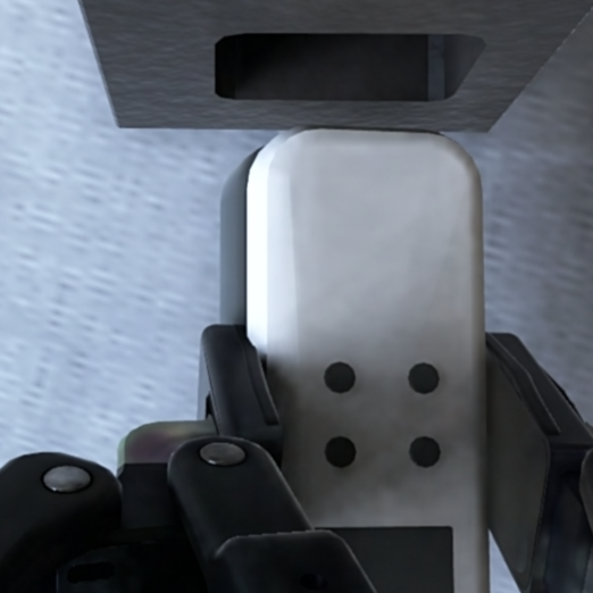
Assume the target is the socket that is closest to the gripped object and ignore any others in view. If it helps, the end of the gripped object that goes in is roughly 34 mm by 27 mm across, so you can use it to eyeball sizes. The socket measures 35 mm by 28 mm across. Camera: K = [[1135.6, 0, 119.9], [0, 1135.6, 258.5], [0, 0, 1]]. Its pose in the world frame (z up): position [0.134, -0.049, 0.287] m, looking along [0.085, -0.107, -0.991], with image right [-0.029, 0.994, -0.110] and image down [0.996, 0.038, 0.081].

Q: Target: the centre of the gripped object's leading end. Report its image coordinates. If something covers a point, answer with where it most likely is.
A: [344, 139]

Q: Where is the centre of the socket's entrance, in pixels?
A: [340, 70]

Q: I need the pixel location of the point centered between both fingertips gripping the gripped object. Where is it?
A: [352, 385]

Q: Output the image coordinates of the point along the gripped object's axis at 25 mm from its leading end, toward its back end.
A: [346, 304]

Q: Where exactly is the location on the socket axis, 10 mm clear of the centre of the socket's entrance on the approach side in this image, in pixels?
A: [340, 139]

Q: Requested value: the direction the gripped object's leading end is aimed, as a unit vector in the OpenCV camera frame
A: [0.01, -1.00, 0.09]

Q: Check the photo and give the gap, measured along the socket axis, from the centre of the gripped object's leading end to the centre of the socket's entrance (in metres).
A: 0.0054

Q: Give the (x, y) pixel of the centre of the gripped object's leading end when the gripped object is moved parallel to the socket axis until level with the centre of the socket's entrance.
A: [345, 105]

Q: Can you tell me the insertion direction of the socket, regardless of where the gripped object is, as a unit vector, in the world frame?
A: [-0.97, -0.02, -0.25]

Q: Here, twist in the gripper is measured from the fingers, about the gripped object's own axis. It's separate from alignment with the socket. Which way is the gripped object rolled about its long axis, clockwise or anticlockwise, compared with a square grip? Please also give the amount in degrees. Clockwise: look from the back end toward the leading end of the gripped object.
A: 9 deg clockwise

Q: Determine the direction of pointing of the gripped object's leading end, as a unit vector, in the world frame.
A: [-0.98, -0.04, -0.17]

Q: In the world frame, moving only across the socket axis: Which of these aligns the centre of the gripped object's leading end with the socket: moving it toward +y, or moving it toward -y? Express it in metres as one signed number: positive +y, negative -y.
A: -0.0021

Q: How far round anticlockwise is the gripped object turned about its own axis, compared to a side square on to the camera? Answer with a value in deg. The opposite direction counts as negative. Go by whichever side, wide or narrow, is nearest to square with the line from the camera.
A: -20

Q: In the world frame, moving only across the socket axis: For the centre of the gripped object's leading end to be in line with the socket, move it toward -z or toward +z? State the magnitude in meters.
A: 0.0157 m +z

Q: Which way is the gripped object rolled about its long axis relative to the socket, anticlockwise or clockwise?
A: Clockwise

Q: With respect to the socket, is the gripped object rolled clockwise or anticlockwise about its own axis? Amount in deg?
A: 13 deg clockwise

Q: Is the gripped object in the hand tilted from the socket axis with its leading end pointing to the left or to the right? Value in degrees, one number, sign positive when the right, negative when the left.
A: -1

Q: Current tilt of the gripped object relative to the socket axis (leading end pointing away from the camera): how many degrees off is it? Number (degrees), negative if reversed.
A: -5

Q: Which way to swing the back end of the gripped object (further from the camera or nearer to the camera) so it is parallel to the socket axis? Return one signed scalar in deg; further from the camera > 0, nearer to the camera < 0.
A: -5

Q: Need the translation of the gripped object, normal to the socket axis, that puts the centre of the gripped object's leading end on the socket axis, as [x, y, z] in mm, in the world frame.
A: [-4.0, -2.1, 15.7]

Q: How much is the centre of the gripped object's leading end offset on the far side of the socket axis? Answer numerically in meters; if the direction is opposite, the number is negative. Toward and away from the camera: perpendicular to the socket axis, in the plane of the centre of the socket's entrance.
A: 0.0163

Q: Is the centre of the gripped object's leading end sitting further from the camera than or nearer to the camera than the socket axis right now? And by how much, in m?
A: 0.0163 m further
